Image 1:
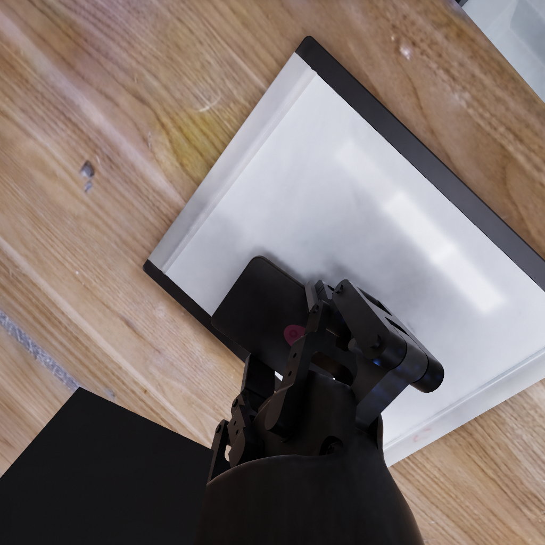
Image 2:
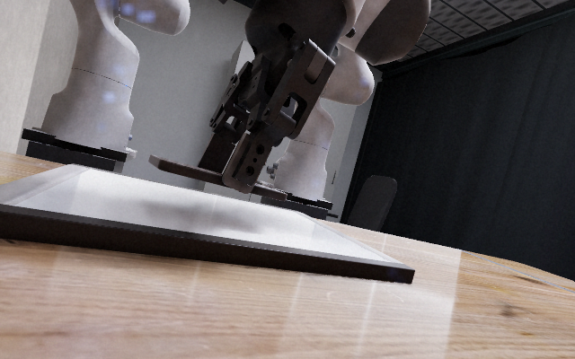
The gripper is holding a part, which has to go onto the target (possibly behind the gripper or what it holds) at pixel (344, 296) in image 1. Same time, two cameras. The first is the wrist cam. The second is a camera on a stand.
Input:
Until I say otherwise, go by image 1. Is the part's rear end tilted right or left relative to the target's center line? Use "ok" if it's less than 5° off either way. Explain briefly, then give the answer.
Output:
Leading end at (287, 326)
10 mm back along its center line: (285, 332)
If it were straight, that would be at (284, 332)
The difference has a component of 0.6 px right
At about 1.45 px/mm, that's 0.6 / 1.45 = 0.4 mm
Its rear end leans asin(0.4 / 10) = 2° that way, so its leading end points left
So: ok
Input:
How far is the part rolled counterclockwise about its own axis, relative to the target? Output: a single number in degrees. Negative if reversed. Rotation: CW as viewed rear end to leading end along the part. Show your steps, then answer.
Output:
Across its leading end, its midline runs from (232, 286) to (341, 365)
Matched to the target, that would run from (237, 281) to (336, 370)
So it's rolled about 7° counterclockwise
So: 7
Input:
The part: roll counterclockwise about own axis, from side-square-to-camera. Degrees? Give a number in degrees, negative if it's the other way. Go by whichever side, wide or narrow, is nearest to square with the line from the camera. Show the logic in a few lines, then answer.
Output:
Across its leading end, its midline runs from (232, 286) to (341, 365)
Square to the camera, that would run from (224, 307) to (353, 346)
So it's rolled about 21° clockwise
So: -21
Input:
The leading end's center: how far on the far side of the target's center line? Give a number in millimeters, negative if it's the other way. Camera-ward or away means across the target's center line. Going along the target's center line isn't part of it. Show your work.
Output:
Image 1: leading end at (287, 326), target at (344, 296)
Image 2: leading end at (217, 182), target at (221, 209)
Let g be the gap along the axis, d the offset away from image 1's camera, and s the offset to the right in image 1
s ≈ -36.9 mm
In image 1 it looks 20.9 mm out along the axis: 0.34 g + 0.91 d + 0.22 s = 20.9
In image 2 it looks 20.2 mm out along the axis: 0.99 g - 0.11 d + 0.12 s = 20.2
Solving: g = 27.3 mm, d = 21.7 mm
So: 21.7
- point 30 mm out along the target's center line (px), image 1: (345, 311)
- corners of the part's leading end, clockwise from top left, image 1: (257, 251), (371, 334), (313, 393), (210, 319)
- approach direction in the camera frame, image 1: [0.22, -0.27, 0.94]
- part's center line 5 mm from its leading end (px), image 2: (218, 175)
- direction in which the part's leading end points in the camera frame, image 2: [-0.28, 0.96, -0.02]
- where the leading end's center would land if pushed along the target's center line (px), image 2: (208, 215)
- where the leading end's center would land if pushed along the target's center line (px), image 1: (293, 311)
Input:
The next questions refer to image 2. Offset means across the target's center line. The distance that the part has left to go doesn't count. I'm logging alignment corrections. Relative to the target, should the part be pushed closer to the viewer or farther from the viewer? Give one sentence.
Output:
It should be pushed farther from the viewer.
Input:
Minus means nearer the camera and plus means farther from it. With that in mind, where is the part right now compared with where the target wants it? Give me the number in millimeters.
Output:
-41.7 mm
